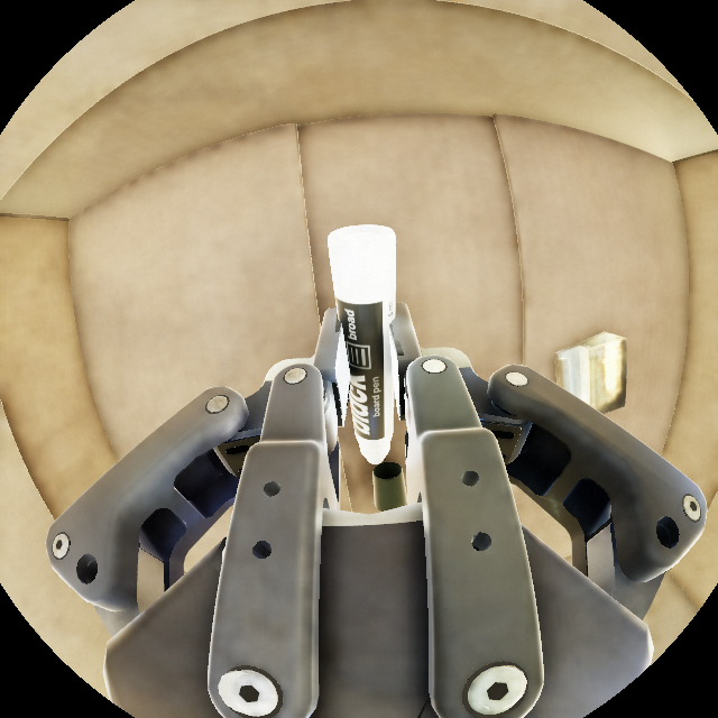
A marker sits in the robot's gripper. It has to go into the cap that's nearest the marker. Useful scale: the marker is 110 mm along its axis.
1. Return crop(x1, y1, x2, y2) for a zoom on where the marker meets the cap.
crop(280, 370, 420, 510)
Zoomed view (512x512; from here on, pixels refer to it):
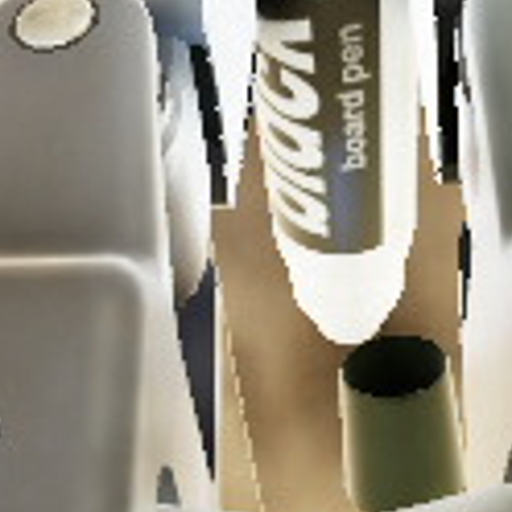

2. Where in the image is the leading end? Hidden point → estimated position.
[349, 319]

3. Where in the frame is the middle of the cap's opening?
[393, 366]

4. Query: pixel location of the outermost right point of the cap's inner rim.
[446, 359]

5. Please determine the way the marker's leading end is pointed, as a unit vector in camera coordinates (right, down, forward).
[0.07, 0.77, 0.63]

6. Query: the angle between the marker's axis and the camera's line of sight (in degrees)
31

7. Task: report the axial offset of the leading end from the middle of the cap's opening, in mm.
6.7

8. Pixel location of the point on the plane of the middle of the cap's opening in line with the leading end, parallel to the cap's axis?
[354, 357]

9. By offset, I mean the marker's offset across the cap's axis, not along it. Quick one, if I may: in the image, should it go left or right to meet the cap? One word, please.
right

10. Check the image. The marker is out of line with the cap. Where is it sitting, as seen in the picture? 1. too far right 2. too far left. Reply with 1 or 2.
2

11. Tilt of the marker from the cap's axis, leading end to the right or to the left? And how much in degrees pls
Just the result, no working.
3 degrees left

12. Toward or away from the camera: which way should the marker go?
Toward the camera

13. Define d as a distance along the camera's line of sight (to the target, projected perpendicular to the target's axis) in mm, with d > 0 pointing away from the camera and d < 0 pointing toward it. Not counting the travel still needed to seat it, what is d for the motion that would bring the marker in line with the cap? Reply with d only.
-3.4

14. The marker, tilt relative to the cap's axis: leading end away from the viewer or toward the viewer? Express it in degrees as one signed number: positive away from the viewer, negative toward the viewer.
25
